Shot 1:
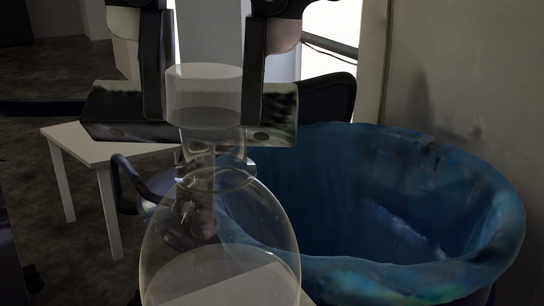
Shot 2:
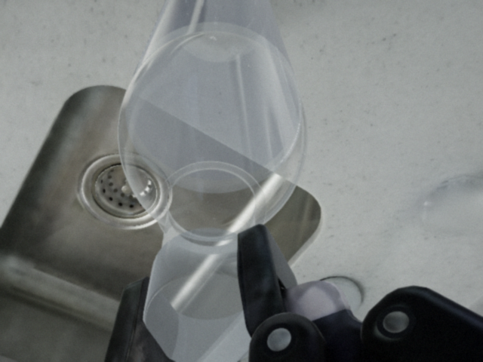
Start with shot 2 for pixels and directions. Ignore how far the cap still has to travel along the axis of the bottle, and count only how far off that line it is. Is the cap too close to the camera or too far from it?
Too far

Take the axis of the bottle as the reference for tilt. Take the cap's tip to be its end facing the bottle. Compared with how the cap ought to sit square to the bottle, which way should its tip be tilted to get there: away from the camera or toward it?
Toward it

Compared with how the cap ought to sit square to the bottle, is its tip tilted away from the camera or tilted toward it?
Away from the camera
